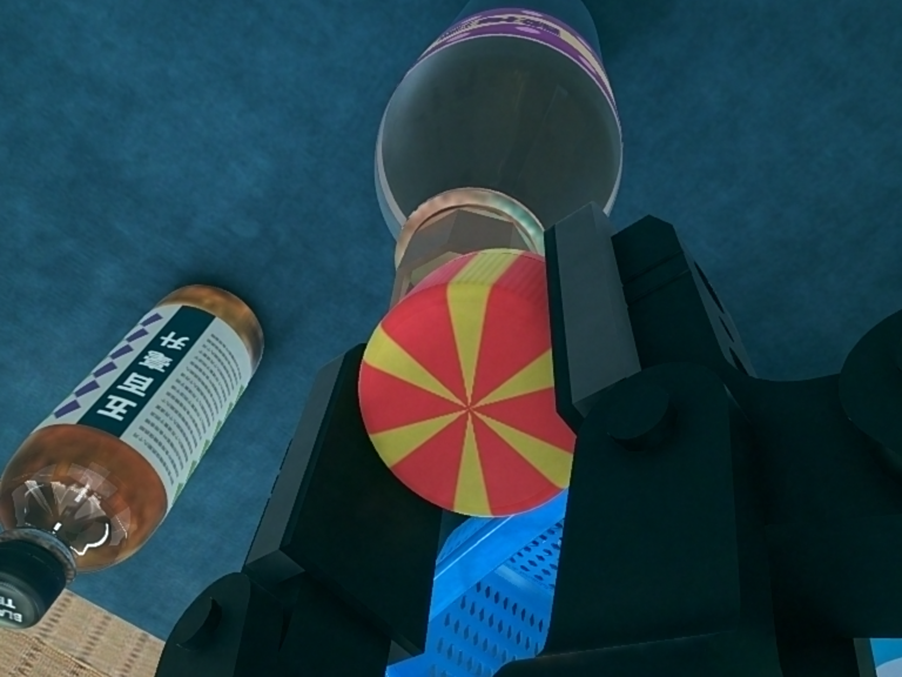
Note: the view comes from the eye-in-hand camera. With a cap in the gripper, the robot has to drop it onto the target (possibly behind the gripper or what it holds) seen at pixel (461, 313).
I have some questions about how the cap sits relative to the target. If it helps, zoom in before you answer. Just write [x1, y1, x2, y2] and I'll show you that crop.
[230, 137, 770, 677]
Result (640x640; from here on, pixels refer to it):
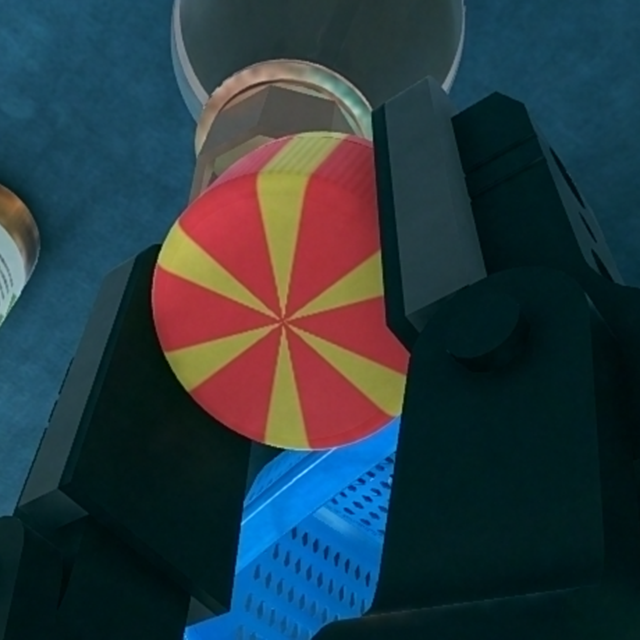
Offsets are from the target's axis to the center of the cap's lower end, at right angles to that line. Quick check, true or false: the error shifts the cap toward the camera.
True
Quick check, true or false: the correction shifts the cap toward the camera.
False
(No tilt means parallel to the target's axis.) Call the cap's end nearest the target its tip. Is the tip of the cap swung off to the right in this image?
Yes.
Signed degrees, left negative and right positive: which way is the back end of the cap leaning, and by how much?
-12°
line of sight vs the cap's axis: 22°
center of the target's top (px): (273, 208)
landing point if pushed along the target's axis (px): (338, 173)
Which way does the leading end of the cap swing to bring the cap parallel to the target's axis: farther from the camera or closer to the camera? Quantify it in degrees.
13° closer
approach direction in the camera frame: [0.13, -0.52, 0.84]
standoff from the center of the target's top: 23 mm
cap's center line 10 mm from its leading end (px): (304, 294)
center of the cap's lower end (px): (326, 266)
